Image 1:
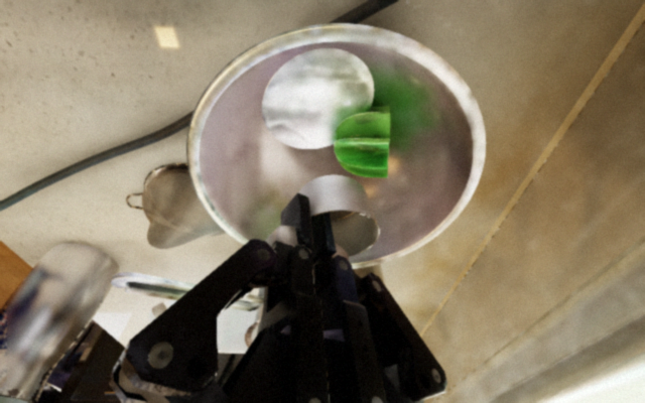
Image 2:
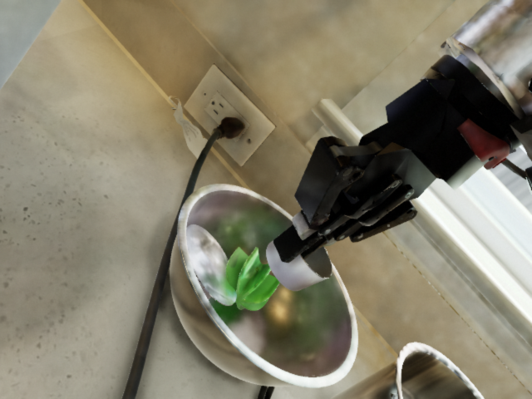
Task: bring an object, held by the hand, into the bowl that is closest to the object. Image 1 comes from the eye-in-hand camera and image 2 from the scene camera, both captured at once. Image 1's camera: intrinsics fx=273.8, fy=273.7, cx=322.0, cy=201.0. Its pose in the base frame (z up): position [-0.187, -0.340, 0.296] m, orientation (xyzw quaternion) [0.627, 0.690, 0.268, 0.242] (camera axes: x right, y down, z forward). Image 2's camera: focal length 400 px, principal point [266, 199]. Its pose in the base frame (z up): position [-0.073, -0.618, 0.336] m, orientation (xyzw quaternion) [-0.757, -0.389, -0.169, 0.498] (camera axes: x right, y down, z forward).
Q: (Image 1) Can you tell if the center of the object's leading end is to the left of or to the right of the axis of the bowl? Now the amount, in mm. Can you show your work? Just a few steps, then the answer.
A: Leading end at [331, 198], bowl at [334, 190]
Gap along the axis ≈ 8.3 mm
Pushed straight in, it lands at [331, 190]
Its miss has a component of 3.2 px left
Scale that way ≈ 1.43 px/mm
Offset = 3.2 / 1.43 = 2.2 mm
Answer: left, 2.2 mm
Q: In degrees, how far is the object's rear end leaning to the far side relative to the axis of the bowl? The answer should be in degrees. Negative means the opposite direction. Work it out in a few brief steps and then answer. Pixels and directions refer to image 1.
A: If it were straight, the object would be seen about 42° from end-on
It's seen about 49° from end-on
Its rear end leans 49 - 42 = 7° to the far side, so its leading end points to the near side
Answer: 7
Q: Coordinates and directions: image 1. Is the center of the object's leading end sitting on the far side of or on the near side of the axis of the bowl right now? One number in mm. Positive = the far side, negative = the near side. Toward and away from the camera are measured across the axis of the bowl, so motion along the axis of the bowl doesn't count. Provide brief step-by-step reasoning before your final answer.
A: Image 1: leading end at [331, 198], bowl at [334, 190]
Image 2: leading end at [283, 266], bowl at [277, 270]
Let g be the gap along the axis, d the offset away from image 1's camera, and s the offset to the right in image 1
s ≈ -2.3 mm
In image 1 it looks 5.6 mm out along the axis: 0.64 g + 0.77 d + 0.01 s = 5.6
In image 2 it looks 0.9 mm across the axis (down is positive): 0.98 d - 0.18 s = 0.9
Solving: g = 8.2 mm, d = 0.5 mm
Answer: 0.5
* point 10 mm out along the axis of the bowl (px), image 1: [335, 199]
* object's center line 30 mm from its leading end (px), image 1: [335, 235]
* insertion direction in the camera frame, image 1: [0.00, -0.67, 0.74]
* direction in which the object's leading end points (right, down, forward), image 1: [-0.05, -0.76, 0.65]
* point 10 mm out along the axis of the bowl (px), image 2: [285, 264]
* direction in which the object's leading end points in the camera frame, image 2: [-0.74, 0.54, 0.41]
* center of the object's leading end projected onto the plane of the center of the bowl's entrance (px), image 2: [277, 272]
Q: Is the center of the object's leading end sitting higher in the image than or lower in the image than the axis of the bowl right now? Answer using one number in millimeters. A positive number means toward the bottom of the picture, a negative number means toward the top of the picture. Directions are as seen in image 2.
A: 0.9
